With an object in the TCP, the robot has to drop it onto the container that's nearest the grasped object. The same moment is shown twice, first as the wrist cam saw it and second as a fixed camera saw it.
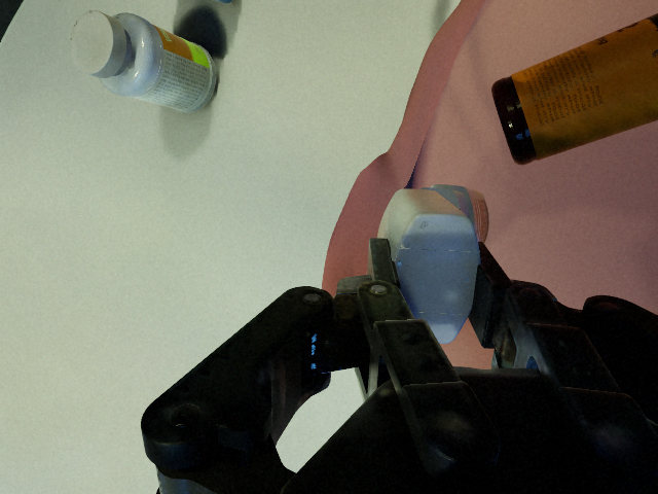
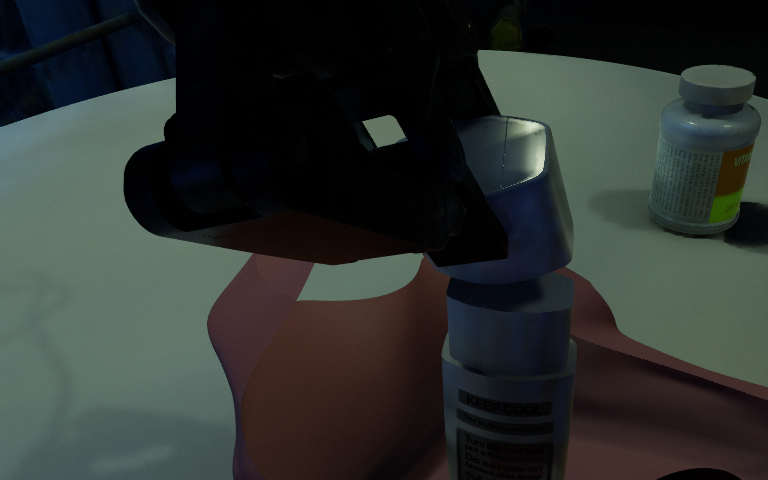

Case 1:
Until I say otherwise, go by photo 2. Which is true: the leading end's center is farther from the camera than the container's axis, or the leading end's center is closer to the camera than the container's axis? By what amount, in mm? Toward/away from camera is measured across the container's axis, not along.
5.3 mm farther

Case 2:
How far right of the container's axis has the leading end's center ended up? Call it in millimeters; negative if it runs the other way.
-3.1

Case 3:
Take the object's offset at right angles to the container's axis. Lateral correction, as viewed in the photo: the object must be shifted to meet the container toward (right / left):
Right

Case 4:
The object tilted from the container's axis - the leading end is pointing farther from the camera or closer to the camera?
Farther

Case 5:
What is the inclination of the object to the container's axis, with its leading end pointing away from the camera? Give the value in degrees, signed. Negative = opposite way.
24

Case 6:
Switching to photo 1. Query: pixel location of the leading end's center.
(411, 242)

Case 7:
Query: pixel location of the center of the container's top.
(431, 233)

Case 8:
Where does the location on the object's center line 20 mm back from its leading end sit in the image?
(420, 258)

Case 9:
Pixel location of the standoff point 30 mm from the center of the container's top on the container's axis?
(414, 237)

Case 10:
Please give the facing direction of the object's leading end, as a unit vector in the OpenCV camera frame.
[0.00, -0.31, 0.95]

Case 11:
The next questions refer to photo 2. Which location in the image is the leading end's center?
(500, 243)

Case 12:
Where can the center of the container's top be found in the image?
(509, 286)

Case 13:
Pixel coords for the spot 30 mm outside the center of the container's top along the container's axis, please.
(511, 207)

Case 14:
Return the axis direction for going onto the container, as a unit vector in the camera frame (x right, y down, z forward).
[0.09, 0.84, 0.54]

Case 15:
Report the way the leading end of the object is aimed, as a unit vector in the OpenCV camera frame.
[0.37, 0.53, 0.76]

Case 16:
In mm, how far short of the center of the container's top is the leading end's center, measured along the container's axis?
13.2 mm

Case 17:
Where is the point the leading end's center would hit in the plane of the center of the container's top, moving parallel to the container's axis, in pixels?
(500, 277)

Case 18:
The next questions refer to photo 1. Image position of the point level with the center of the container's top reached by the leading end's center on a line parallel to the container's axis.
(419, 240)

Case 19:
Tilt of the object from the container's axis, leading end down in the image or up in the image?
Up

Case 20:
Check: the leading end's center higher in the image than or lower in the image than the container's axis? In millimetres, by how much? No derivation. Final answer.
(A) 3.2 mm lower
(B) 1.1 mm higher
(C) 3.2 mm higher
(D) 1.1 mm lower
A
